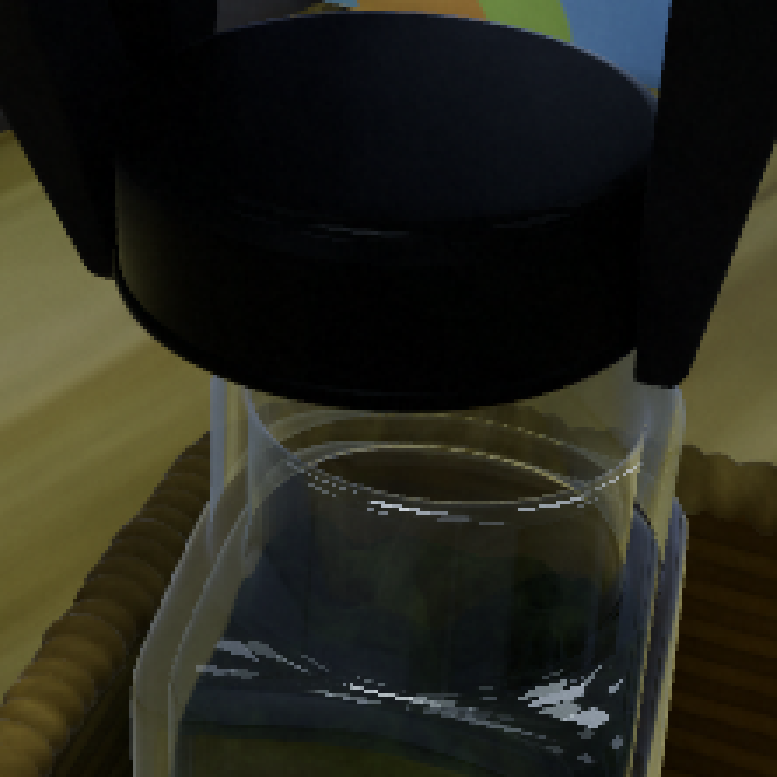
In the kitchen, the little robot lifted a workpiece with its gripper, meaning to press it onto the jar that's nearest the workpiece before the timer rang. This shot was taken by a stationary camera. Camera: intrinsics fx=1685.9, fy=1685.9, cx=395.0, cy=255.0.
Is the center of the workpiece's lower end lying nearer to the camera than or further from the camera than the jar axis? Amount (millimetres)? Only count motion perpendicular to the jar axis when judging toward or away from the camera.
Further, 4 mm
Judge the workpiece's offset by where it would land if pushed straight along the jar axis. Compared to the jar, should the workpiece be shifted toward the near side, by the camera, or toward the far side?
Toward the near side, 4 mm.
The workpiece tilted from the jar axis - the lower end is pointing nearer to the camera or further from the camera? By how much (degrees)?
Further, 1°
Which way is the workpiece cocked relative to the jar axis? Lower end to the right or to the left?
Right
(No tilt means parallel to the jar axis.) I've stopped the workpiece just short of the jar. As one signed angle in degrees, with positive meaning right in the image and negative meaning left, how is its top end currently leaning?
-2°
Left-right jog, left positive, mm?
-5 mm
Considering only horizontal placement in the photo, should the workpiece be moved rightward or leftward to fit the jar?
It should be moved rightward.
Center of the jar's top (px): (451, 374)
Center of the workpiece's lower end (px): (392, 260)
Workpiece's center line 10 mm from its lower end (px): (397, 145)
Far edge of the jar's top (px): (457, 262)
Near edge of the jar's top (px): (444, 517)
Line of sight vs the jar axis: 58°
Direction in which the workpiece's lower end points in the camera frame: [-0.04, 0.88, 0.48]
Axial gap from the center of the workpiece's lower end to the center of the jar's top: 8 mm
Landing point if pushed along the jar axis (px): (385, 343)
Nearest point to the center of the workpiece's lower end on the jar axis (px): (459, 289)
